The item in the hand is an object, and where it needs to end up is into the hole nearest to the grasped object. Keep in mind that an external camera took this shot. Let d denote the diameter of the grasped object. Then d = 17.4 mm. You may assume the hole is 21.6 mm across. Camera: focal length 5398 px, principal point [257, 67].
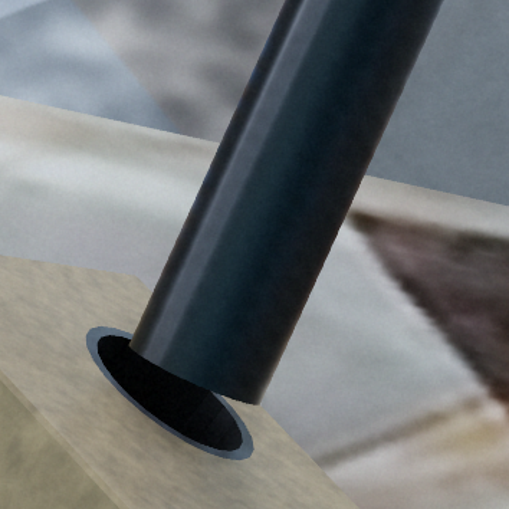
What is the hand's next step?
Swing the object's tail end 12° to the right and 10° toward the viewer, pivoting on its leading end. Shift the object 4.3 mm away from the viewer. Then guide it straight in.
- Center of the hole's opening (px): [170, 392]
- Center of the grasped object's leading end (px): [194, 374]
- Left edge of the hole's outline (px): [98, 339]
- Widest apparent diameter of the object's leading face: 144 px
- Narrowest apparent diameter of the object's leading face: 18 px
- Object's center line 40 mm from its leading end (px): [330, 74]
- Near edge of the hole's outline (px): [152, 415]
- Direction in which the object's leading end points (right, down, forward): [-0.41, 0.91, 0.07]
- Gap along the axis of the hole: 5.2 mm
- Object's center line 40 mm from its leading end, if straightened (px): [387, 119]
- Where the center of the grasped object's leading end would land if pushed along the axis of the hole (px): [170, 406]
